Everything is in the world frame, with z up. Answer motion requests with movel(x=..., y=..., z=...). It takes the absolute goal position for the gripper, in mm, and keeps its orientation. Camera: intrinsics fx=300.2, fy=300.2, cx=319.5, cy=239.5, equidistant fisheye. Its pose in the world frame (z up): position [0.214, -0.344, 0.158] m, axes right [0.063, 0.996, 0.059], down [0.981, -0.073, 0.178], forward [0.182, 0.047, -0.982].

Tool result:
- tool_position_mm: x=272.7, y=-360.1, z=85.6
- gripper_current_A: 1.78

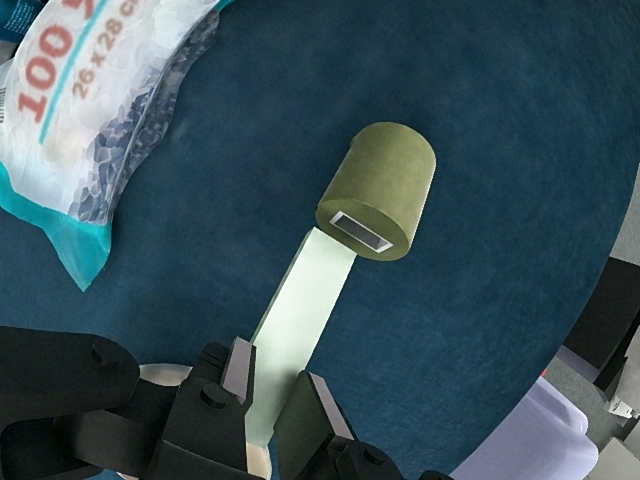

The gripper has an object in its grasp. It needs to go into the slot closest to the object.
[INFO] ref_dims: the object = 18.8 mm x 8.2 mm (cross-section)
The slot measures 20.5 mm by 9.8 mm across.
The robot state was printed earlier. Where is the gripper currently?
x=272.7, y=-360.1, z=85.6

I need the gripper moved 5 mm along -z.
movel(x=272.7, y=-360.1, z=80.6)

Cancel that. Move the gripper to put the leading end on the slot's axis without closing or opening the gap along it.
movel(x=276.2, y=-352.9, z=87.9)
